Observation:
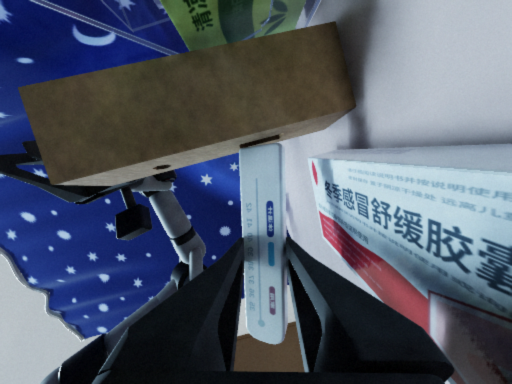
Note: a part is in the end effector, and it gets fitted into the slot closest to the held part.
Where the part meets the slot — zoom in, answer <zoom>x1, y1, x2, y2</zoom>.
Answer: <zoom>190, 100, 420, 330</zoom>
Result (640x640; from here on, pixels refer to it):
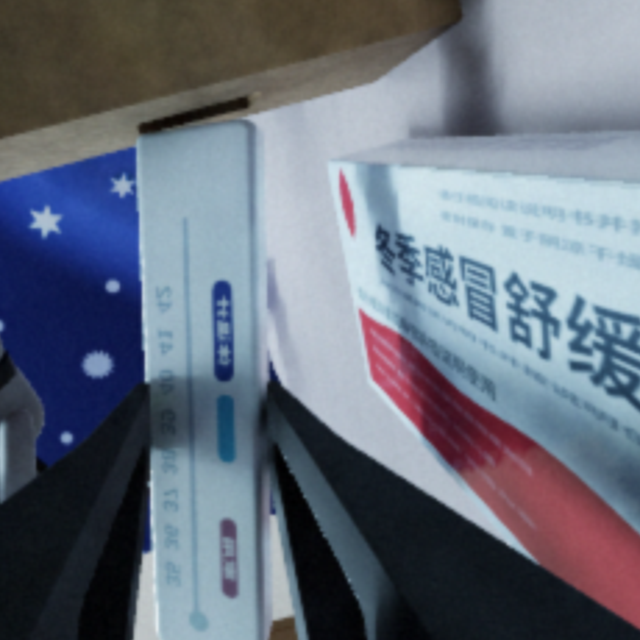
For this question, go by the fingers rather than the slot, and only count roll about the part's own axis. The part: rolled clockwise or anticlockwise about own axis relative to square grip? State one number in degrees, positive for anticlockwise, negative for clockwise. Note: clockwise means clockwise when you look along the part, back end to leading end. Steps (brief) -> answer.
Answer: Across its leading end, its midline runs from [148, 132] to [257, 119]
Square in the fingers, that would run from [142, 128] to [258, 123]
So it's rolled about 21° anticlockwise
Answer: 21
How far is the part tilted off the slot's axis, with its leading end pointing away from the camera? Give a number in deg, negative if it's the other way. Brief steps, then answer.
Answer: If it were straight, the part would be seen about 77° from end-on
It's seen about 80° from end-on
Its back end leans 80 - 77 = 3° further from the camera, so its leading end points nearer to the camera
Answer: -3
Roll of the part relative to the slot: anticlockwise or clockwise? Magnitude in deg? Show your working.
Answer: Across its leading end, its midline runs from [148, 132] to [257, 119]
Matched to the slot, that would run from [141, 127] to [257, 125]
So it's rolled about 28° anticlockwise
Answer: 28° anticlockwise
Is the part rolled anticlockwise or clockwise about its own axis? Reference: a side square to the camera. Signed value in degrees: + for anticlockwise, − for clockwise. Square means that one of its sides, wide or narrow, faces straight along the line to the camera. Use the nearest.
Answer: 20
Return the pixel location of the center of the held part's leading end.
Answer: [200, 126]
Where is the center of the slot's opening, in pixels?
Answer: [197, 115]
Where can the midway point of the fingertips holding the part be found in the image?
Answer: [207, 400]
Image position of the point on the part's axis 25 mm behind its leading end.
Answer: [203, 233]
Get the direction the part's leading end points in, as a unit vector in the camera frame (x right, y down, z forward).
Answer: [-0.04, -0.99, -0.11]
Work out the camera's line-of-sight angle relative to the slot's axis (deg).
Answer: 76
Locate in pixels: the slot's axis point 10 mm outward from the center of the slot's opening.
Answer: [208, 155]
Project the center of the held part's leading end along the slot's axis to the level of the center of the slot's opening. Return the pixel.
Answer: [196, 111]
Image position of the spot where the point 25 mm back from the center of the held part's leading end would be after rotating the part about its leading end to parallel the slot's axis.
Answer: [228, 229]
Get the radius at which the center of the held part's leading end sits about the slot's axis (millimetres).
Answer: 3.4
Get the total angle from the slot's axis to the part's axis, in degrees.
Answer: 14
